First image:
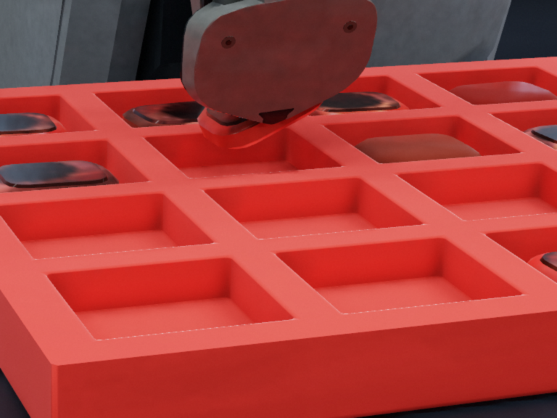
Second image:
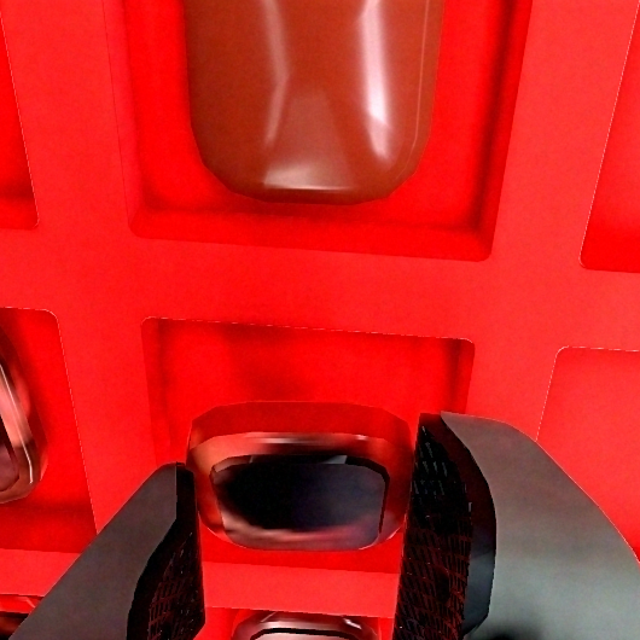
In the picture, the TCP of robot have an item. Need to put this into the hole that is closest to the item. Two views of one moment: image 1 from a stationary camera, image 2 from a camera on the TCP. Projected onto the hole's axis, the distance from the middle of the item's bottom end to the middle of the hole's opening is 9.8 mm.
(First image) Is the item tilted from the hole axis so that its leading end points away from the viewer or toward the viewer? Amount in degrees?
away, 11°
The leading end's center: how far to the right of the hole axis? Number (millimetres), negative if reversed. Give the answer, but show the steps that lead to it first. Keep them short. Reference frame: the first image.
Leading end at [267, 119], hole at [241, 150]
Gap along the axis ≈ 9.8 mm
Pushed straight in, it lands at [266, 148]
Its miss has a component of 25.0 px to the right
Scale that way ≈ 3.08 px/mm
Offset = 25.0 / 3.08 = 8.1 mm
Final answer: 8.1
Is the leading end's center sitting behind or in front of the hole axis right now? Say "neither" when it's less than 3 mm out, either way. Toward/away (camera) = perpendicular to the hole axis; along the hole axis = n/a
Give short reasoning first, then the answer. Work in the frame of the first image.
The first image: leading end at [267, 119], hole at [241, 150]
The second image: leading end at [302, 456], hole at [305, 462]
Let g be the gap along the axis, d the offset away from the first image's camera, and s the offset to the right in the first image
s ≈ 8.1 mm
In the first image it looks 10.4 mm out along the axis: 0.97 g + 0.26 d = 10.4
In the second image it looks -0.6 mm across the axis (right is positive): -0.94 d + 0.35 s = -0.6
Solving: g = 9.7 mm, d = 3.7 mm
Final answer: behind
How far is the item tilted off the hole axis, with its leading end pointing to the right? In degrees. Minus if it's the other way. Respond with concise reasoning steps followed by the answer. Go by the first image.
Leading end at [267, 119]
10 mm back along its center line: [256, 93]
If it were straight, that would be at [268, 89]
The difference has a component of 11.6 px to the left
At about 3.1 px/mm, that's 11.6 / 3.1 = 3.7 mm
Its back end leans asin(3.7 / 10) = 22° that way, so its leading end points to the right
Final answer: 22
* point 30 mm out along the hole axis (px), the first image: [243, 60]
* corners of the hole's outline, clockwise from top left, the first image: [139, 136], [287, 126], [347, 166], [190, 177]
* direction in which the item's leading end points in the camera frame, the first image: [0.35, 0.84, 0.43]
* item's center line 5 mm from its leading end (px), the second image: [301, 484]
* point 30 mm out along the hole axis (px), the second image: [298, 591]
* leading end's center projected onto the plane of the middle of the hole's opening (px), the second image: [304, 419]
